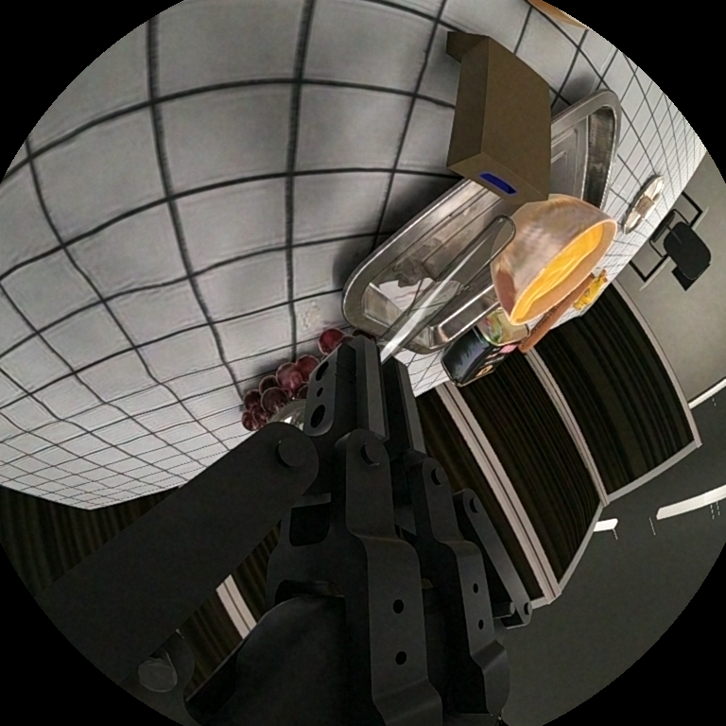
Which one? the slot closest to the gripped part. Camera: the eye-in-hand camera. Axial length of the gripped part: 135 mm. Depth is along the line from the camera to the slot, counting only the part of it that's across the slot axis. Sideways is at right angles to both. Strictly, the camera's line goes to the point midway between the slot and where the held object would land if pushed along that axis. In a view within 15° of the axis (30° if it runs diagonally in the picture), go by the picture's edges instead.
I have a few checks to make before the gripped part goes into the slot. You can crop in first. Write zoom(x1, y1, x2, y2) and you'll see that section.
zoom(410, 160, 590, 340)
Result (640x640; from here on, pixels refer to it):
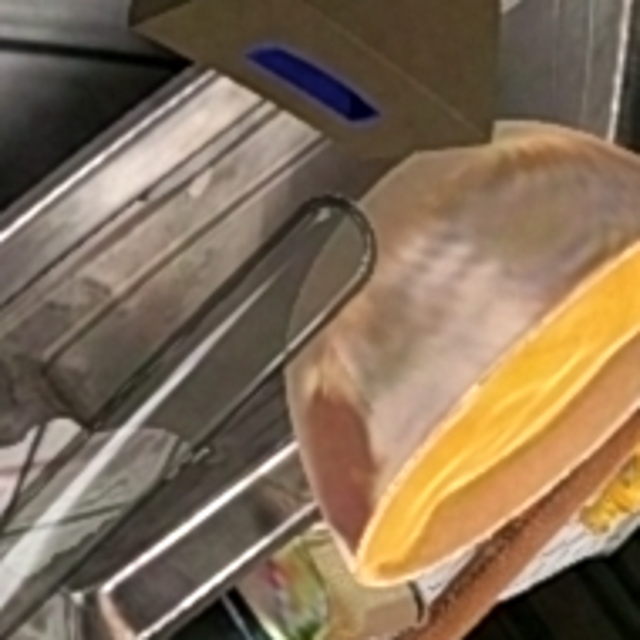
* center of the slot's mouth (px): (319, 85)
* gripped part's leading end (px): (365, 215)
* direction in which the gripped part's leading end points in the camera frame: [0.64, -0.65, -0.40]
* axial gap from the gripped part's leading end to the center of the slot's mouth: 11.3 mm
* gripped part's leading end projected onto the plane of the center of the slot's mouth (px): (380, 105)
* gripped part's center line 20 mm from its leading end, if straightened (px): (327, 429)

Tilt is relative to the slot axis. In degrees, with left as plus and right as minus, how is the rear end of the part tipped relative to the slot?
+32°
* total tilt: 32 degrees
